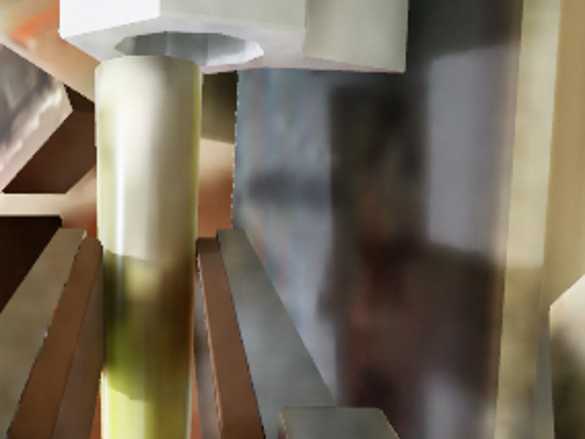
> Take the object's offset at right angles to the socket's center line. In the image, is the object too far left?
Yes
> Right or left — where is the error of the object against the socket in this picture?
Left
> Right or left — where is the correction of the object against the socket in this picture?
Right
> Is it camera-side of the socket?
No.
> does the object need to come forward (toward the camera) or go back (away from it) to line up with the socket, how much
forward, 2.6 mm
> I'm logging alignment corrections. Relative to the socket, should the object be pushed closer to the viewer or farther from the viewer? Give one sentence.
It should be pushed closer to the viewer.
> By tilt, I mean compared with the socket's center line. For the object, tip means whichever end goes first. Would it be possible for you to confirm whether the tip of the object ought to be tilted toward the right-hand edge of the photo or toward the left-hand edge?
It ought to be tilted toward the right-hand edge.
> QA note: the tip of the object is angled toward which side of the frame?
Left
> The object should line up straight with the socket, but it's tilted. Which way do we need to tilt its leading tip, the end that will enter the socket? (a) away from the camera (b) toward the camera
b
